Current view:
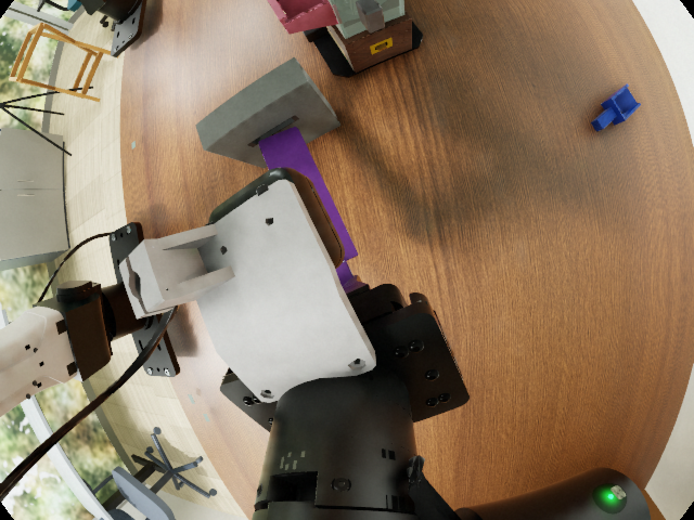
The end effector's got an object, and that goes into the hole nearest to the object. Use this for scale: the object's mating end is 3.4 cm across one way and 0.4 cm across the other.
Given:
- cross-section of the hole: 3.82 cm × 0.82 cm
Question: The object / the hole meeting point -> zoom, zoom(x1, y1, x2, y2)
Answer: zoom(240, 70, 350, 180)
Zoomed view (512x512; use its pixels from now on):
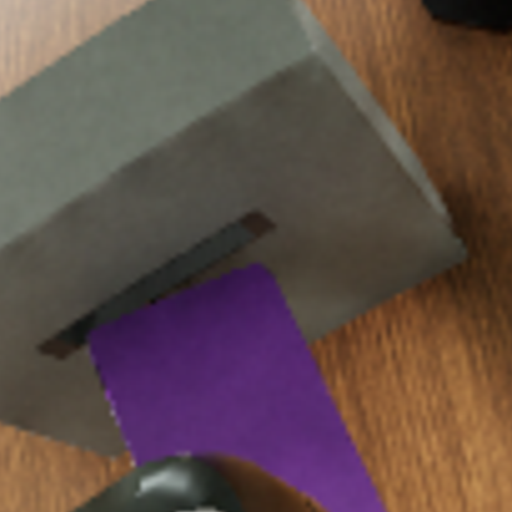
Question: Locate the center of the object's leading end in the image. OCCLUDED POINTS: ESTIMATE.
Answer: [173, 296]
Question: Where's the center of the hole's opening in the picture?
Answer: [153, 286]
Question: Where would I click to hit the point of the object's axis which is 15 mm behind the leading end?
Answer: [203, 364]
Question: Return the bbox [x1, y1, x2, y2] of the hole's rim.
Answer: [54, 222, 255, 348]
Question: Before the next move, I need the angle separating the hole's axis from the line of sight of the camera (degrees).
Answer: 63.3°
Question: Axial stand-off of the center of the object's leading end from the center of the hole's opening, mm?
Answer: 3 mm
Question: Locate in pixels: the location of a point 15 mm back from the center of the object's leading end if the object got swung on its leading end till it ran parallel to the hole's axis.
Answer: [205, 367]
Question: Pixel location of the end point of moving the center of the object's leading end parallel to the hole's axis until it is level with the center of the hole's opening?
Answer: [166, 280]
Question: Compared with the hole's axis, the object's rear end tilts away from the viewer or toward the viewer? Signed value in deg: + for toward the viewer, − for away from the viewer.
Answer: +6.7
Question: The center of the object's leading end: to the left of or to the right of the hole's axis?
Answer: right
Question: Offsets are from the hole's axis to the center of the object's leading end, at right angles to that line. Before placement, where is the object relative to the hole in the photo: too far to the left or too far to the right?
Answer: It's too far to the right.
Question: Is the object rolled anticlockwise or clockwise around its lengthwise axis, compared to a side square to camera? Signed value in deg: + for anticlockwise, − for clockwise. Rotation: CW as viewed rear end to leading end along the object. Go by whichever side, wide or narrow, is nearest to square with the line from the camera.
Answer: -4.1
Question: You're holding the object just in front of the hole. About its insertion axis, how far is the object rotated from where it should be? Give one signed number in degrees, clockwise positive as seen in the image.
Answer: +20.2°
